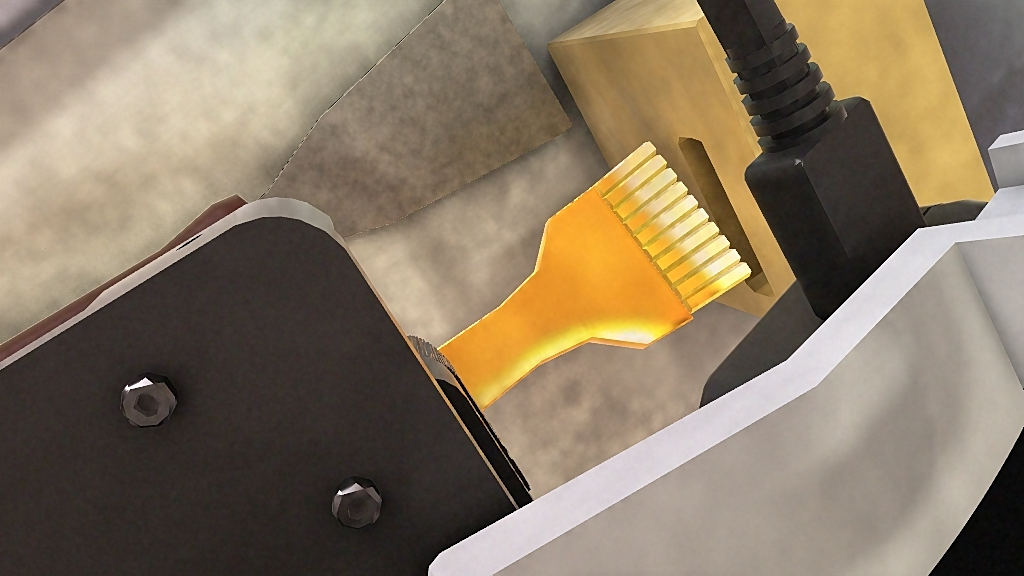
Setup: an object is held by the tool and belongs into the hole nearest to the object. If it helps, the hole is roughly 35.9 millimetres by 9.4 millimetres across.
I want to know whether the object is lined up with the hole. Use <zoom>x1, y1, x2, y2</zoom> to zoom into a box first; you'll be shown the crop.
<zoom>410, 60, 830, 480</zoom>
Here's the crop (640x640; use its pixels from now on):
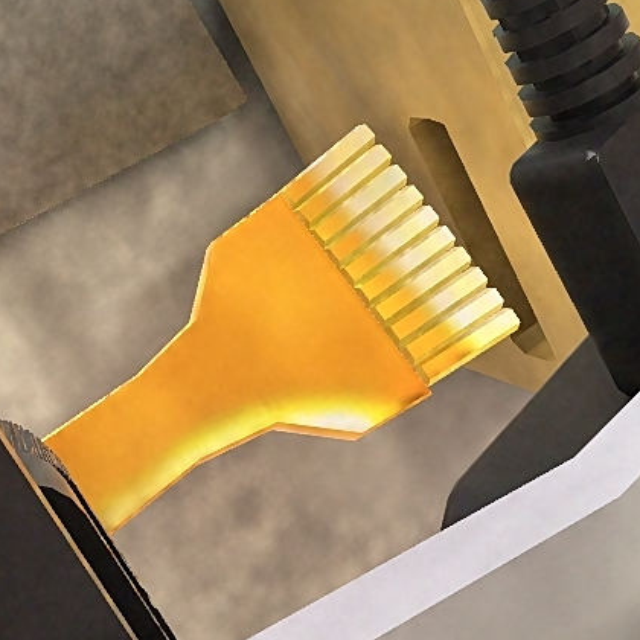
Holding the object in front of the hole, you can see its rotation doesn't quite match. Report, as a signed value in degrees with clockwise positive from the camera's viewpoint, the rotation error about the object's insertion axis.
-26 degrees
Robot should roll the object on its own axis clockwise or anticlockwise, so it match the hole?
clockwise
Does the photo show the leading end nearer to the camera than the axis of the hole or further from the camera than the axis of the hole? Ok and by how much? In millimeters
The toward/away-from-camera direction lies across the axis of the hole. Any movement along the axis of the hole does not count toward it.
0.4 mm further
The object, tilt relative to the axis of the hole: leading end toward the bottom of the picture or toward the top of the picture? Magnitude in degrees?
1° up
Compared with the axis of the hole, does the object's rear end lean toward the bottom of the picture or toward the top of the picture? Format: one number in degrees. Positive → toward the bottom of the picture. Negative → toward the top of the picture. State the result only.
1
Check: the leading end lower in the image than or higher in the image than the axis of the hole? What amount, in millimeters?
4.7 mm higher
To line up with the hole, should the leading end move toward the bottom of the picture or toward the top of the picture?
down
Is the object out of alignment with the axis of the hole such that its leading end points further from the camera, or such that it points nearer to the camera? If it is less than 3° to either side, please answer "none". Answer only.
further
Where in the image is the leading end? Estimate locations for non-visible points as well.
(435, 228)
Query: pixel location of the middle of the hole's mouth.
(481, 241)
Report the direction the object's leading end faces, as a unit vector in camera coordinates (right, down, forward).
[0.79, -0.56, 0.25]
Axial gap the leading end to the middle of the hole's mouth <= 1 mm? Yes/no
no
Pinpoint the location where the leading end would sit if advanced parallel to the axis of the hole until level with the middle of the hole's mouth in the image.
(458, 212)
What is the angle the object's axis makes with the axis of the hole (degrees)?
4
